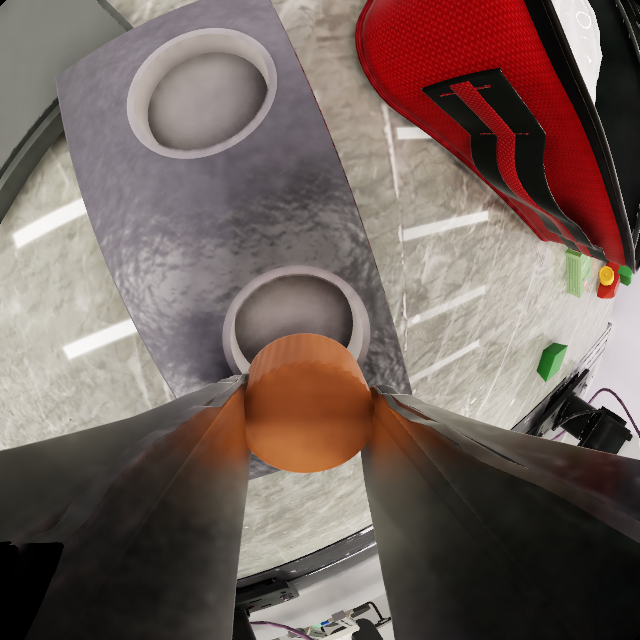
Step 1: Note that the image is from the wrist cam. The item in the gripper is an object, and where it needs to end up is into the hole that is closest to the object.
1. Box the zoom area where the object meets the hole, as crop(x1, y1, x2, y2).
crop(90, 240, 410, 560)
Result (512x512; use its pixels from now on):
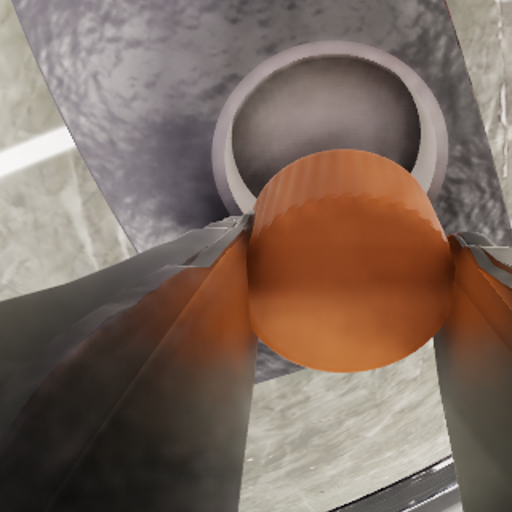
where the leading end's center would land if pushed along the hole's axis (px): (341, 231)
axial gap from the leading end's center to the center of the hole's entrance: 2.0 mm
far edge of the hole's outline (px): (353, 250)
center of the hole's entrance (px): (332, 161)
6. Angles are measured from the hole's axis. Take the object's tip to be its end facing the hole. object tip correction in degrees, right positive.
-3
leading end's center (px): (342, 237)
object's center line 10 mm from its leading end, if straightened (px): (351, 274)
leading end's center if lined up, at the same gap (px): (333, 166)
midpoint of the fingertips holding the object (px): (346, 205)
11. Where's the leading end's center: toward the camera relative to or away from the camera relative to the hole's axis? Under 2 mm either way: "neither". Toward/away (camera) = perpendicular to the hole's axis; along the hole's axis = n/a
away
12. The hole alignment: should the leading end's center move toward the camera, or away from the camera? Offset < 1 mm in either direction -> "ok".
toward
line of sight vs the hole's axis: 21 deg
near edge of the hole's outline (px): (309, 56)
